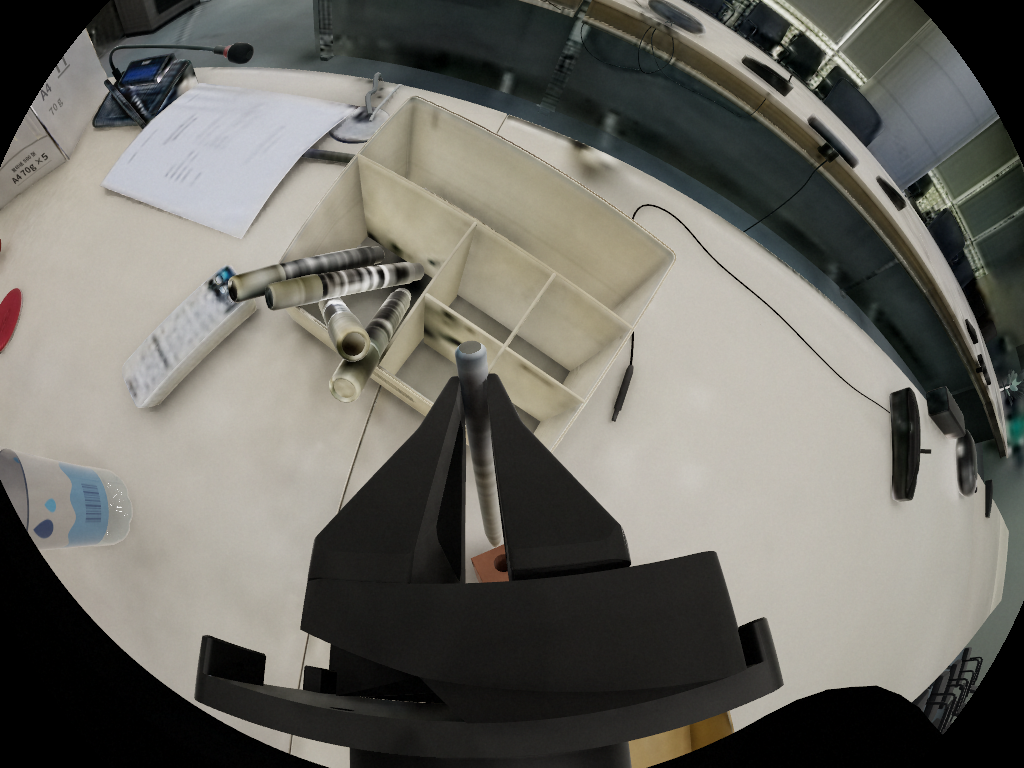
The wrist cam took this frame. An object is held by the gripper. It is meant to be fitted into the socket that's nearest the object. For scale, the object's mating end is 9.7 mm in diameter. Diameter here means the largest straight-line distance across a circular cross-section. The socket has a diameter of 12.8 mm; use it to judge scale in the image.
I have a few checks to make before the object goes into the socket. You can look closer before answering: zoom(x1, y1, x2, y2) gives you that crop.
zoom(430, 490, 540, 600)
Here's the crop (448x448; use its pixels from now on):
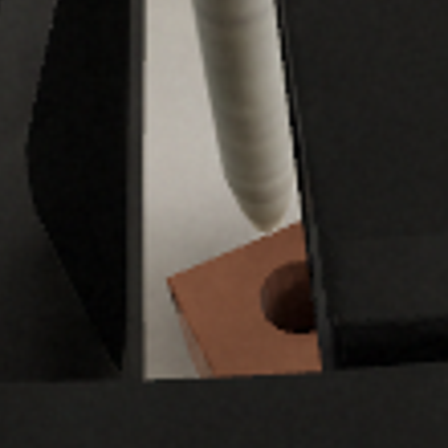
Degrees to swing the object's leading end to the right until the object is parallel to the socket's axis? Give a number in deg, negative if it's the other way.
0
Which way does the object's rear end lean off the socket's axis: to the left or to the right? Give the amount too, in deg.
0°
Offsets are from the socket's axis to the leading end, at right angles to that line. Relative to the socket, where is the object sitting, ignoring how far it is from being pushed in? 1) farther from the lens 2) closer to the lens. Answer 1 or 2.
2
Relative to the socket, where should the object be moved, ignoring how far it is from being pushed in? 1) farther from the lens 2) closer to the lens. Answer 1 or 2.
1
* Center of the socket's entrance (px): (299, 297)
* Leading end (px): (266, 216)
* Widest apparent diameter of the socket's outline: 82 px
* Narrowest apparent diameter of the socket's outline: 72 px
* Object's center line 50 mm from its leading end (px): (240, 31)
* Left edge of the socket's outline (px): (259, 302)
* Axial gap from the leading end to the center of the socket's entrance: 36.5 mm
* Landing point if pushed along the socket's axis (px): (281, 310)
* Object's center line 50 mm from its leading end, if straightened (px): (239, 32)
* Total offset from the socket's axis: 3.6 mm
